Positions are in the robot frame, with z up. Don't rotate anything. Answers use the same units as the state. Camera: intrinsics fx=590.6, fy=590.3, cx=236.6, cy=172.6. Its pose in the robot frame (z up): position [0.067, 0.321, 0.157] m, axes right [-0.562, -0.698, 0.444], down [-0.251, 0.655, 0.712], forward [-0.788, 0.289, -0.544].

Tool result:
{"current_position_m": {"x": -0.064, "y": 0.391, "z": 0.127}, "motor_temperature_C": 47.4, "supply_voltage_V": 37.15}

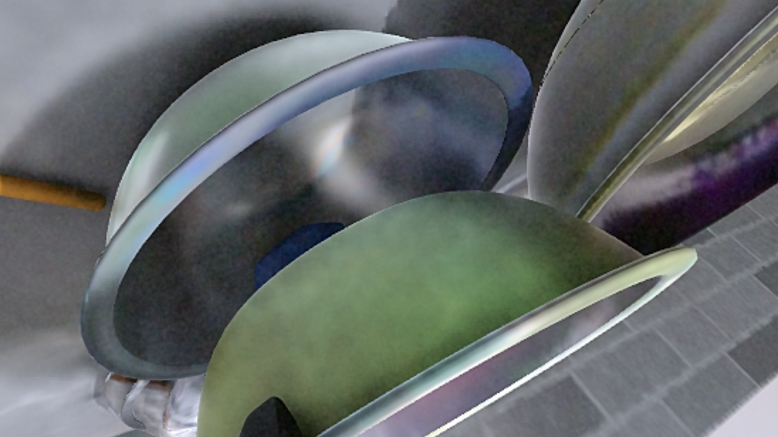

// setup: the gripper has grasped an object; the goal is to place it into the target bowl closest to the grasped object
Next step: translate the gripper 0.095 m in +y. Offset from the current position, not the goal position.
{"x": 0.000, "y": 0.095, "z": 0.000}
